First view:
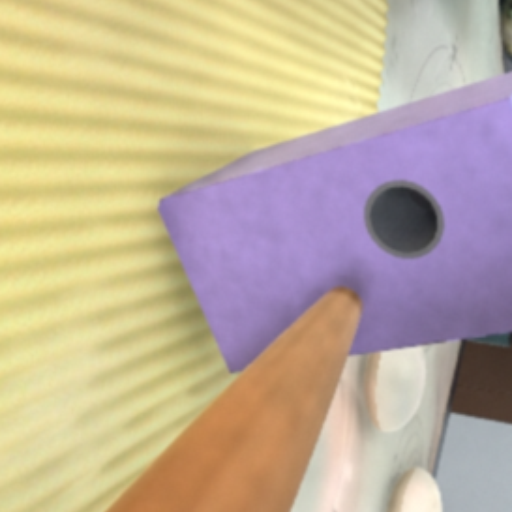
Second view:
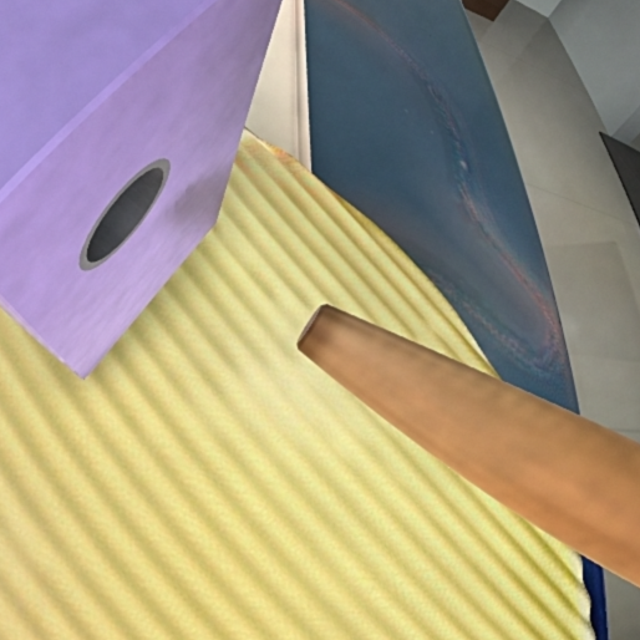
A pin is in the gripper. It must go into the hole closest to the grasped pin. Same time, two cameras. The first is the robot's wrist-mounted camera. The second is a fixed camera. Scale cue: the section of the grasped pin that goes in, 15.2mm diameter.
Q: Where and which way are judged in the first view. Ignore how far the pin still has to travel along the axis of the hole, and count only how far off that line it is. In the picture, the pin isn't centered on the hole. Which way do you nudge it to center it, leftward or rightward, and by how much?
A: Rightward, 3 mm
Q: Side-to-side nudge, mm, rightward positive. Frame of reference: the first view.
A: 3 mm
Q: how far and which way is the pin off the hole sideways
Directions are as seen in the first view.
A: 3 mm left
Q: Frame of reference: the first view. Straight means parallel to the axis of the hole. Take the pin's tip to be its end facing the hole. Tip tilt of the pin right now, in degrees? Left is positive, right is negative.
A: +2°
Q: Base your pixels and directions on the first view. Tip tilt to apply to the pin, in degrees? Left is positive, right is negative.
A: -2°
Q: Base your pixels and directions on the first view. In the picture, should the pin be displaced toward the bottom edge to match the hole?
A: No
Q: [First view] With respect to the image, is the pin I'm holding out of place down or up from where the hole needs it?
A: down
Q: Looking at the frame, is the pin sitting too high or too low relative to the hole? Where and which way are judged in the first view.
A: Too low
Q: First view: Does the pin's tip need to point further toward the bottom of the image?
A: Yes
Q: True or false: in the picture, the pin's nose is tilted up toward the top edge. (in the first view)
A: True
